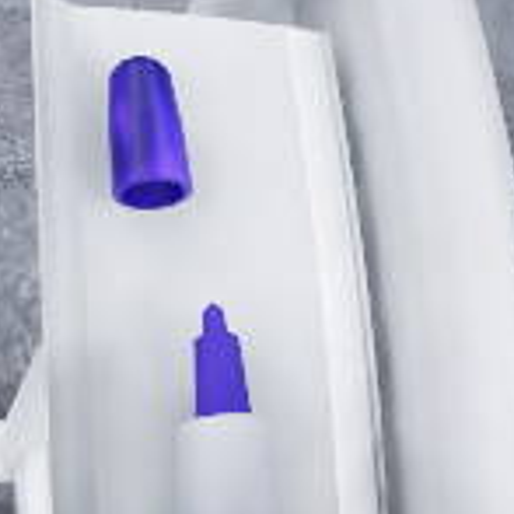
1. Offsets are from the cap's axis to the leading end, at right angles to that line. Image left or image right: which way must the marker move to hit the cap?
Image left

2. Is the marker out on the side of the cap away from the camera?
No

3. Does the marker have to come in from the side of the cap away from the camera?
No
